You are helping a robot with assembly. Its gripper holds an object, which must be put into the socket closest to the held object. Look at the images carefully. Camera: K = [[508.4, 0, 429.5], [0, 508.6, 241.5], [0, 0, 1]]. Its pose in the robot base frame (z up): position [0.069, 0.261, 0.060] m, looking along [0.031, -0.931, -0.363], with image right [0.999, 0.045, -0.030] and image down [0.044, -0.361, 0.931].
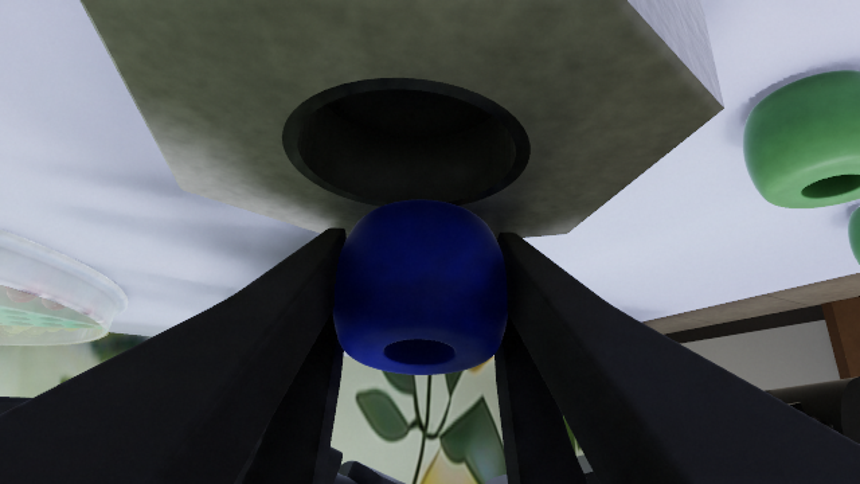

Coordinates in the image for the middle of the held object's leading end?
(422, 237)
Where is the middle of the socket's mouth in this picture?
(407, 158)
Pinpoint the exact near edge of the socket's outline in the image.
(407, 89)
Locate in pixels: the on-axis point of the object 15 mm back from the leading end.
(420, 316)
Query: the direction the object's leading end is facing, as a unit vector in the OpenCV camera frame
[0.01, -0.84, 0.54]
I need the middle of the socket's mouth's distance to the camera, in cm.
7.2 cm
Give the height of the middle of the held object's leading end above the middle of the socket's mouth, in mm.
4
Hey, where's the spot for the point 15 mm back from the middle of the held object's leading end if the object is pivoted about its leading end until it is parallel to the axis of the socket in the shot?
(419, 322)
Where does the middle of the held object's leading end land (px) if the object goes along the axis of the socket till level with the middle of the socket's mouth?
(423, 218)
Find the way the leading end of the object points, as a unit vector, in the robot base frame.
[-0.01, -0.20, -0.98]
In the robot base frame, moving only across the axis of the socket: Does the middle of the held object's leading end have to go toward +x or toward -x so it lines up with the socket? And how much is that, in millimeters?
3 mm -x
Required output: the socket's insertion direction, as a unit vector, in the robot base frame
[0.00, 0.00, -1.00]
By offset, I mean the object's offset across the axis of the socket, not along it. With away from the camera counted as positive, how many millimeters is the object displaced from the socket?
21 mm
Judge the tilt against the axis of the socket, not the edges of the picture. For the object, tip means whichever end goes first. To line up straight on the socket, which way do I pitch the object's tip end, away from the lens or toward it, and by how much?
Toward the lens, 11°
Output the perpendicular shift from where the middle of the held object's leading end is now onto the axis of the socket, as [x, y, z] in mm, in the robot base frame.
[-2.9, 20.7, 0.0]
